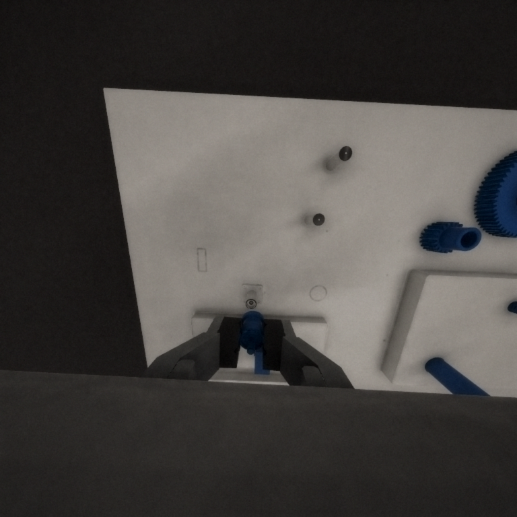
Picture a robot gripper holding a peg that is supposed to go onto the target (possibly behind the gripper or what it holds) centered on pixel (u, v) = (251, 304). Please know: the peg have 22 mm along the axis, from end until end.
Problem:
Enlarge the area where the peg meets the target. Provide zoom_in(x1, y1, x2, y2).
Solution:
zoom_in(200, 280, 300, 380)
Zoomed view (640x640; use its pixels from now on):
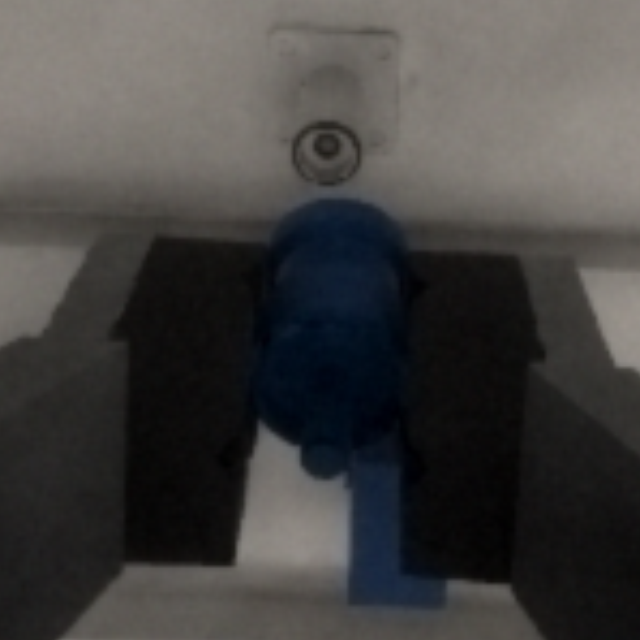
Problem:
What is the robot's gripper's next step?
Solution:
Move the peg 2.1 mm left and 2.2 mm away from the camera. Then slide it straight on.
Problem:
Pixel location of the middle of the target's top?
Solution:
(326, 155)
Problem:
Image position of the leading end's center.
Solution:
(338, 263)
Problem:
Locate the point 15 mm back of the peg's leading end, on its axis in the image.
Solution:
(329, 384)
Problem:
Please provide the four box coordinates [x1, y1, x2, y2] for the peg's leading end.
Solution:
[261, 194, 415, 329]
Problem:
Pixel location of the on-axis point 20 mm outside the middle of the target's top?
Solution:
(316, 264)
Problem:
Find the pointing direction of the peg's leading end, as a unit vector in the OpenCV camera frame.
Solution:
[0.01, -0.23, 0.97]
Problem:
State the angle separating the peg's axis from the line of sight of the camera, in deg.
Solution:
36°
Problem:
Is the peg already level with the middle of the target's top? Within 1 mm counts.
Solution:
No
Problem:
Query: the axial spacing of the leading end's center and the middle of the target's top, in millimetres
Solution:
22.6 mm
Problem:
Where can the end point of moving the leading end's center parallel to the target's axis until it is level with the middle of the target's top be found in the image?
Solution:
(345, 140)
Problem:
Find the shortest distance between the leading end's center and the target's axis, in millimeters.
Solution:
3.1 mm
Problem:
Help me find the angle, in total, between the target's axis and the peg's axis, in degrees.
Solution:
1°
